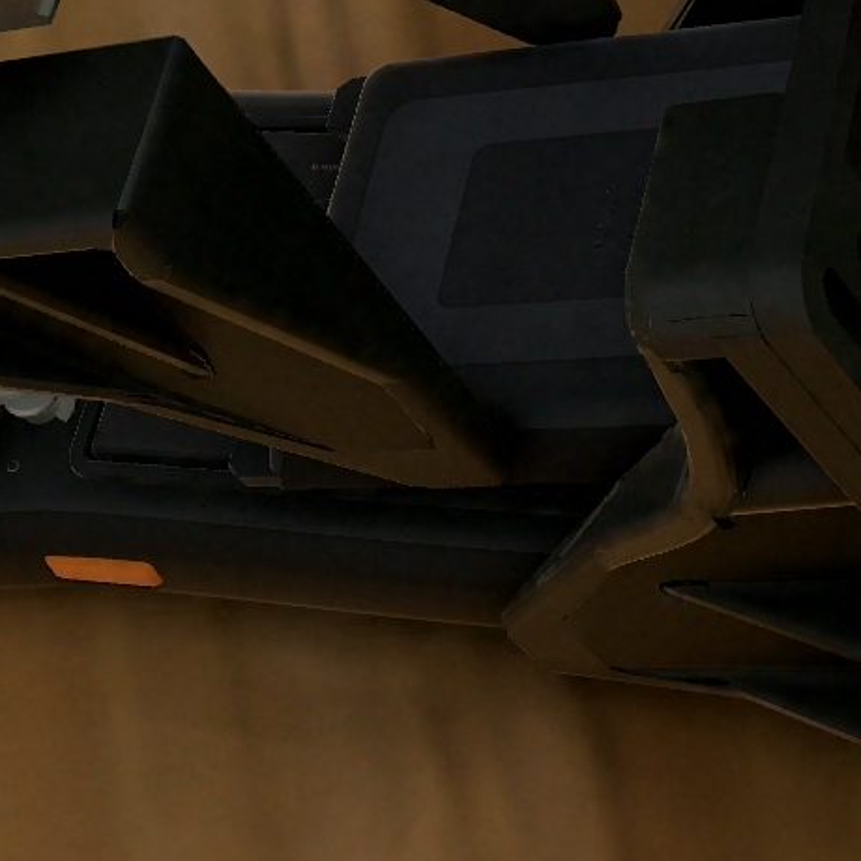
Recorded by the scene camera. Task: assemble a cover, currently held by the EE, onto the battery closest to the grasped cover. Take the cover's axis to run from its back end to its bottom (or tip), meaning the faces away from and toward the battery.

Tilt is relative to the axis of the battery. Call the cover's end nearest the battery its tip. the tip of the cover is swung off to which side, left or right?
right

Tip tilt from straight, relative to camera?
5.2° toward the camera.

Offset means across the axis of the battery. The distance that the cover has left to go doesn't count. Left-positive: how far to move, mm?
26 mm

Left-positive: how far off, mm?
-26 mm

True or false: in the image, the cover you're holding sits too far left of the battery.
False

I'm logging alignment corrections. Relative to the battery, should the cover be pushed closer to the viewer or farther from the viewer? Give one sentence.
It should be pushed farther from the viewer.
